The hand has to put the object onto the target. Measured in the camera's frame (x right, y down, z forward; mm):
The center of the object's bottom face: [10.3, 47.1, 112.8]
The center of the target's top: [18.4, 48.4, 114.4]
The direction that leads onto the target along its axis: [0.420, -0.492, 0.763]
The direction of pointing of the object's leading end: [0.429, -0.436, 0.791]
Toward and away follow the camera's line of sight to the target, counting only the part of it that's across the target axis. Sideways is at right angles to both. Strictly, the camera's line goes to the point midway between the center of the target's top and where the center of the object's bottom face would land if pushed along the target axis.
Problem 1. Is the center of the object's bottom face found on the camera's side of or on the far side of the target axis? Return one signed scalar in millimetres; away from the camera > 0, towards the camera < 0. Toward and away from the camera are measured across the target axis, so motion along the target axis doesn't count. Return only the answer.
-0.9
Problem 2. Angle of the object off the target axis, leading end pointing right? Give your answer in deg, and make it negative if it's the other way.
+1
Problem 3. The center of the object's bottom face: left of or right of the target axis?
Left
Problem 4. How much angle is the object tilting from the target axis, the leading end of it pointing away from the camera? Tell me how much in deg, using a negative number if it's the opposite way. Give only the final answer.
+3
